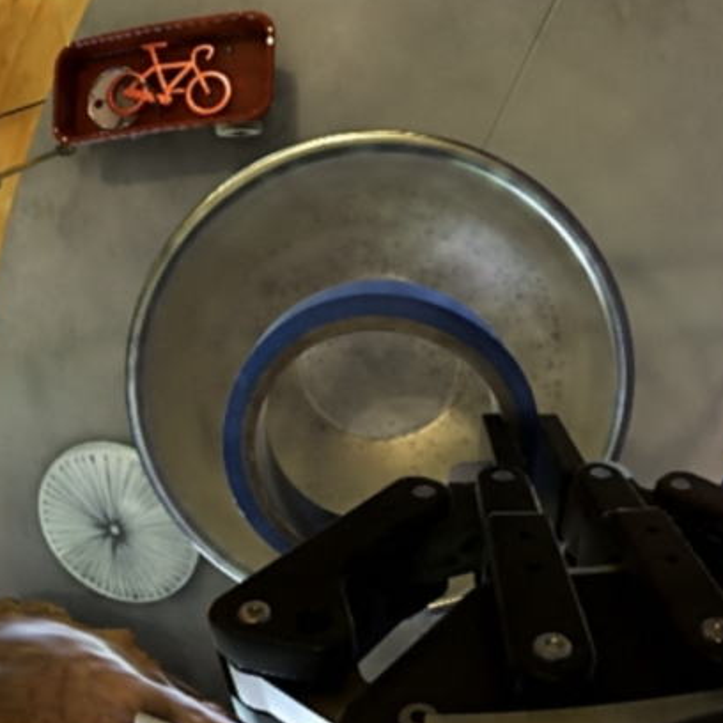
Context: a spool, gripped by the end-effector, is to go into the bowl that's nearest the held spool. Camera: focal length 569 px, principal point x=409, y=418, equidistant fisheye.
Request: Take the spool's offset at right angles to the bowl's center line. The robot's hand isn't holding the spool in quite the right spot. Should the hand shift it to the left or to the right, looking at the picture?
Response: It should shift it to the right.
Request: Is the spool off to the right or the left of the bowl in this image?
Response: The left
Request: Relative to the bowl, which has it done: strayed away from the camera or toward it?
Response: toward
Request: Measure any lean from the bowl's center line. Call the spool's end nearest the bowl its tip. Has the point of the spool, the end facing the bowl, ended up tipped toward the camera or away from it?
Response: Toward the camera
